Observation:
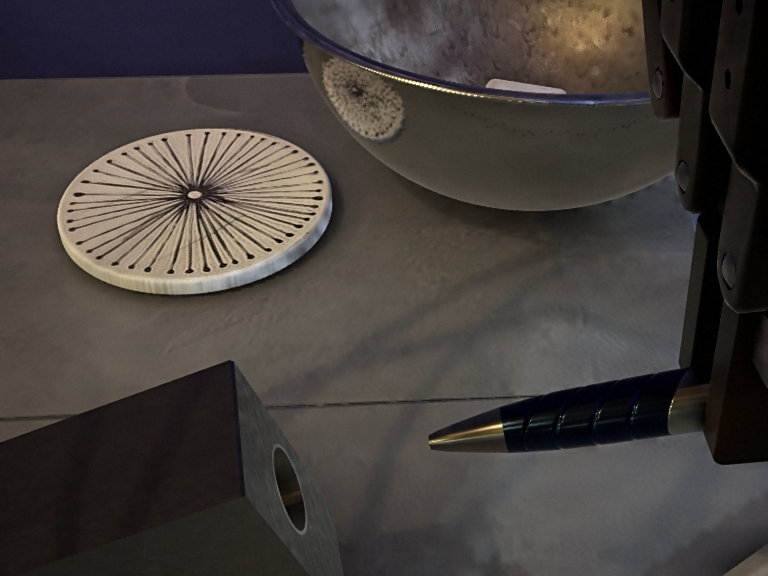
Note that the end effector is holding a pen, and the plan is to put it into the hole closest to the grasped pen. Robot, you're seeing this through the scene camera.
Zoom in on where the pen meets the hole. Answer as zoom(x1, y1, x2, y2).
zoom(120, 106, 590, 576)
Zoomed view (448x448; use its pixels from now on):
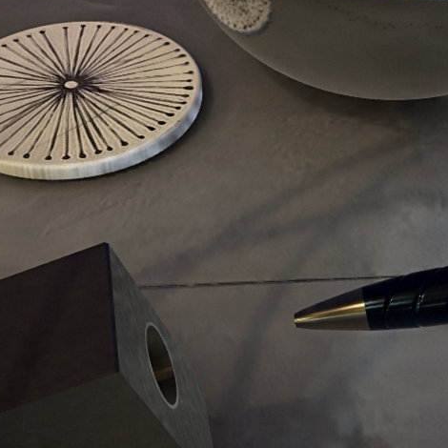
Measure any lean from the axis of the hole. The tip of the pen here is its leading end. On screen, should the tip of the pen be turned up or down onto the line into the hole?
down
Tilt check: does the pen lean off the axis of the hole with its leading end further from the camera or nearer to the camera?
Further
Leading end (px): (295, 320)
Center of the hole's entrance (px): (161, 364)
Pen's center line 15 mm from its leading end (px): (371, 307)
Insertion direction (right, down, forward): [-0.94, 0.34, 0.07]
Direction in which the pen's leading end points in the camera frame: [-0.97, 0.19, 0.16]
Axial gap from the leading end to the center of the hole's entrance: 28.3 mm
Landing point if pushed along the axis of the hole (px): (160, 367)
